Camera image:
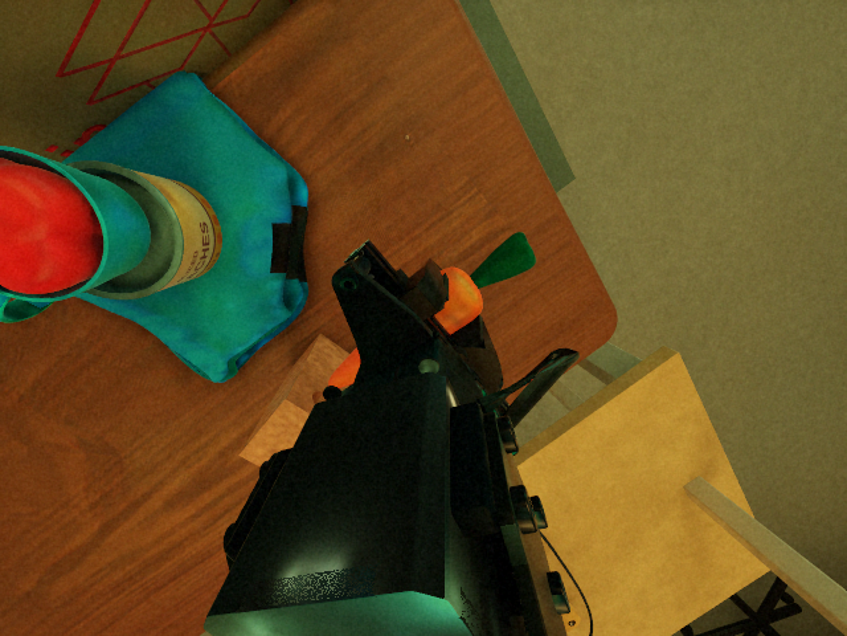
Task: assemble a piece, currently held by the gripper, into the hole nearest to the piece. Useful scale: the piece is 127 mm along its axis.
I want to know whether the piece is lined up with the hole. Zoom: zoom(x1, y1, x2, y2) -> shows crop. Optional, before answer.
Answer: zoom(250, 310, 390, 450)
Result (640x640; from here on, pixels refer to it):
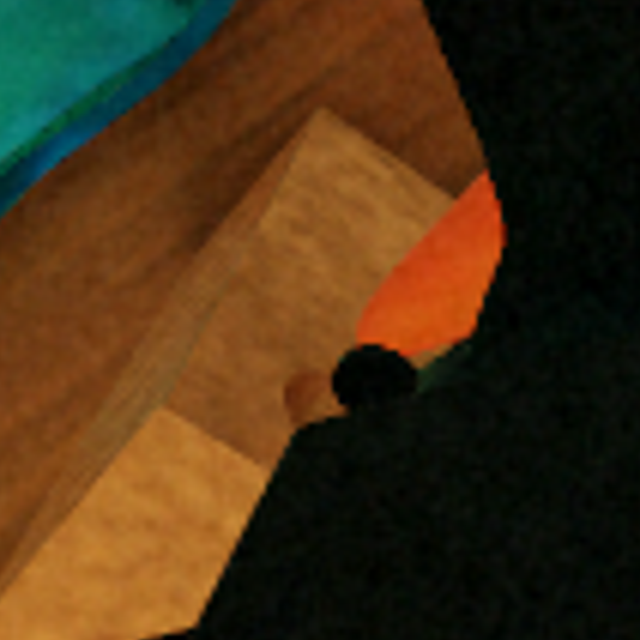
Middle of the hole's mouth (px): [351, 428]
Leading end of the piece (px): [364, 345]
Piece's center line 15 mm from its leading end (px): [458, 278]
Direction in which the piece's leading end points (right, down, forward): [-0.80, 0.57, 0.20]
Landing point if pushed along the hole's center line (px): [323, 394]
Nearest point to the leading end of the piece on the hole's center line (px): [393, 379]
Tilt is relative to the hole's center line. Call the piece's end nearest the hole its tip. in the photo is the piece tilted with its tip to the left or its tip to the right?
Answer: left
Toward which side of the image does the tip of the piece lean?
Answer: Left
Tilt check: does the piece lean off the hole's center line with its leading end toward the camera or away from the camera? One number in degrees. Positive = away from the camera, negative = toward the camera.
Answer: 6
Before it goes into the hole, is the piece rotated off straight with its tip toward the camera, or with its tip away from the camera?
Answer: It's rotated with its tip away from the camera.
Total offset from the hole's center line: 5.6 mm
